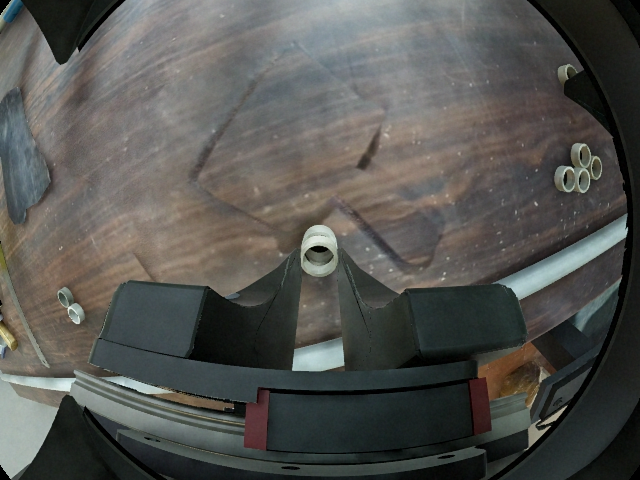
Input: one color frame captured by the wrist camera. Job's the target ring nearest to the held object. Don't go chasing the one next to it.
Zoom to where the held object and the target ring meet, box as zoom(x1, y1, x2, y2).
zoom(280, 200, 380, 300)
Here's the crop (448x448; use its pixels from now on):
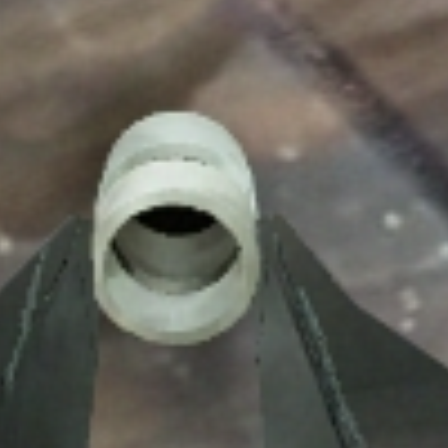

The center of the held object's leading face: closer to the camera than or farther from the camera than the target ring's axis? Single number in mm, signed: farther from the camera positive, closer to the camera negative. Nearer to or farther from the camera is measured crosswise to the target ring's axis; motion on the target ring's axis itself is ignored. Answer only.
1.6

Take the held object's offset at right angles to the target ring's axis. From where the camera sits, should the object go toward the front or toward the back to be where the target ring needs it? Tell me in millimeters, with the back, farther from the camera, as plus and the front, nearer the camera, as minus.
-1.6 mm
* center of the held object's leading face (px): [176, 234]
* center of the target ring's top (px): [175, 219]
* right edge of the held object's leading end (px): [257, 240]
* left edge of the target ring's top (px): [94, 213]
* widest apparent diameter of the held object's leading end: 164 px
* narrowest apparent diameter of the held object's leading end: 149 px
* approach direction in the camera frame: [0.02, -0.29, 0.96]
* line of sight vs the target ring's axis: 19°
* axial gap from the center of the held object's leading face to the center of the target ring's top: 1.5 mm
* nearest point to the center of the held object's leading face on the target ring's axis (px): [175, 223]
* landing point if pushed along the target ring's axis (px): [176, 230]
